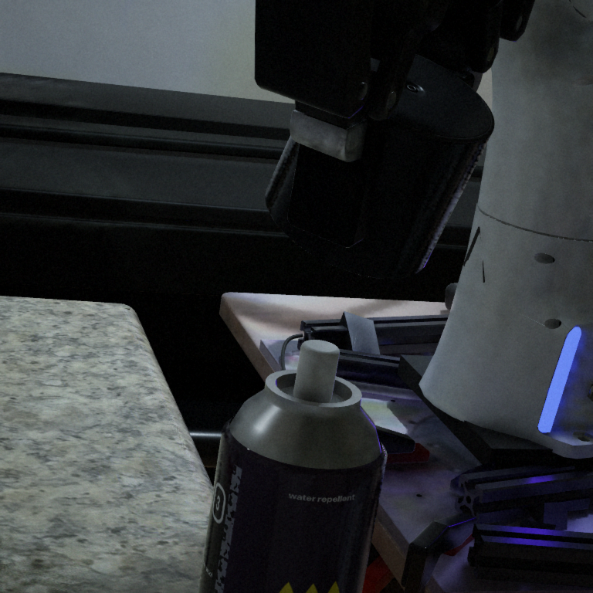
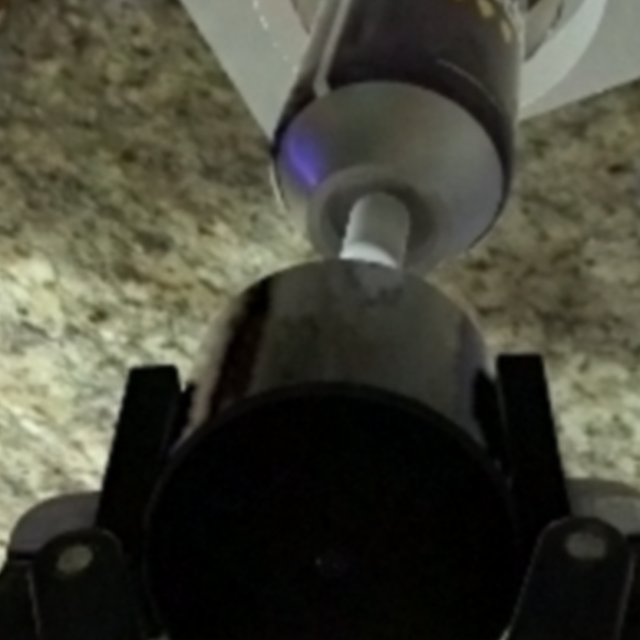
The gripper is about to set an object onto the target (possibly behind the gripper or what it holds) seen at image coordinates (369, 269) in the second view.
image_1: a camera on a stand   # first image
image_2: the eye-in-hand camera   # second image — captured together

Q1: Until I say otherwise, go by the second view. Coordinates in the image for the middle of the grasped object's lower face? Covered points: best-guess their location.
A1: (343, 406)
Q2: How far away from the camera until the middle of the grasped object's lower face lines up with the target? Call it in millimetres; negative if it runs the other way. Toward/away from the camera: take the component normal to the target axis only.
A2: 2.6
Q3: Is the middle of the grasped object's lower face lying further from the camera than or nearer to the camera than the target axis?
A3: Nearer
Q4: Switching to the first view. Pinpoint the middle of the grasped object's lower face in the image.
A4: (347, 223)
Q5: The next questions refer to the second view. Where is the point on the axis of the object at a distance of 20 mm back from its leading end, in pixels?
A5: (338, 463)
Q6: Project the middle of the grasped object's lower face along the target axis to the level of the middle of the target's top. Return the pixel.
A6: (374, 260)
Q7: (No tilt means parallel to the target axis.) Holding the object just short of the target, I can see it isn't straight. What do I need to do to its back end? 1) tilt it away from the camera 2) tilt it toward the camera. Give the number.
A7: 1
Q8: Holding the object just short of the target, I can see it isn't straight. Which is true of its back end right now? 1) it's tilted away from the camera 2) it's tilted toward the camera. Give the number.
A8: 2
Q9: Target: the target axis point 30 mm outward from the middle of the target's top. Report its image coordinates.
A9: (346, 377)
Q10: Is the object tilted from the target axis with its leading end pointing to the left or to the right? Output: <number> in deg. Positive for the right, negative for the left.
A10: -3
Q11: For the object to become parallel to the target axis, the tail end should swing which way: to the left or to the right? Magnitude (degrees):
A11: 3° left
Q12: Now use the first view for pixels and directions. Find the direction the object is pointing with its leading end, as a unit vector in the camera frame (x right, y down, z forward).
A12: [-0.36, 0.77, 0.53]
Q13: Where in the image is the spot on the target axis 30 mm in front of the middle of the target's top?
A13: (336, 251)
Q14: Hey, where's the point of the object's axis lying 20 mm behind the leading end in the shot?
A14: (373, 168)
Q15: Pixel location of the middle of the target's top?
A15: (321, 345)
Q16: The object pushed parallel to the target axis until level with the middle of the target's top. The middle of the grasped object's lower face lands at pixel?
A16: (326, 348)
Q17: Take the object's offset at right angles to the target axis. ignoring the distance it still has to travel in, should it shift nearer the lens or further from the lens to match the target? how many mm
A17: further from the lens, 2.0 mm
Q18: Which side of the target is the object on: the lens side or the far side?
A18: the lens side
